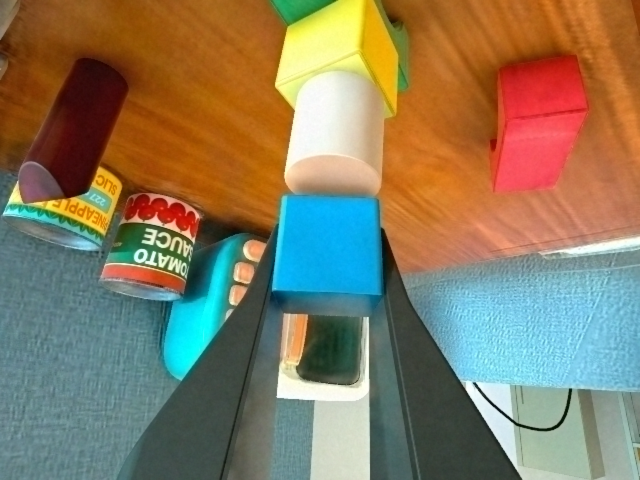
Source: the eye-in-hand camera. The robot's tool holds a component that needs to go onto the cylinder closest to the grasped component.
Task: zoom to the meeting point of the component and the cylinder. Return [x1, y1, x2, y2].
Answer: [230, 130, 450, 350]
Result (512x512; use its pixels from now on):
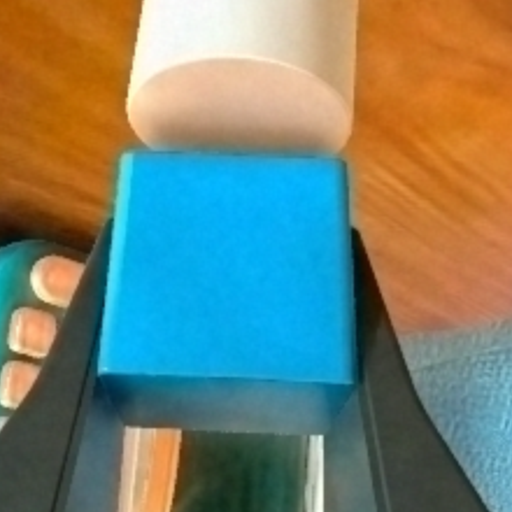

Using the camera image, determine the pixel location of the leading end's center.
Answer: (231, 205)

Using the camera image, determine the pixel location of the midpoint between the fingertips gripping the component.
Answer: (239, 251)

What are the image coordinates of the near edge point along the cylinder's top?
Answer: (245, 57)

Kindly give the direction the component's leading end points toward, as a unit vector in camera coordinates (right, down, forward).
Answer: [0.04, -0.91, 0.40]

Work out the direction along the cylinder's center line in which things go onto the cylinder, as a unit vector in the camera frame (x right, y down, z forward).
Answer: [0.10, -0.92, 0.39]

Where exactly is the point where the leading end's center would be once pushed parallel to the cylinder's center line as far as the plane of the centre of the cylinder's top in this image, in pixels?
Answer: (234, 180)

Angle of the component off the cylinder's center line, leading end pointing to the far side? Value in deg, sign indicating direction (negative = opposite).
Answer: 1

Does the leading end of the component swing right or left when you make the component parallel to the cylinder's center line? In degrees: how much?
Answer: right, 3°

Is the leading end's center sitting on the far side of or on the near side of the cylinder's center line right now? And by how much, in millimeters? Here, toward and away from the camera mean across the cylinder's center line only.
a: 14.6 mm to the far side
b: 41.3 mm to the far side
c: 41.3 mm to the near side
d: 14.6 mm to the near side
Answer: a

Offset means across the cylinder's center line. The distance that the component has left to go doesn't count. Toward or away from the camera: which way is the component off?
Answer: Away from the camera

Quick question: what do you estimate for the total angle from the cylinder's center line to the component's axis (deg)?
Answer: 3°
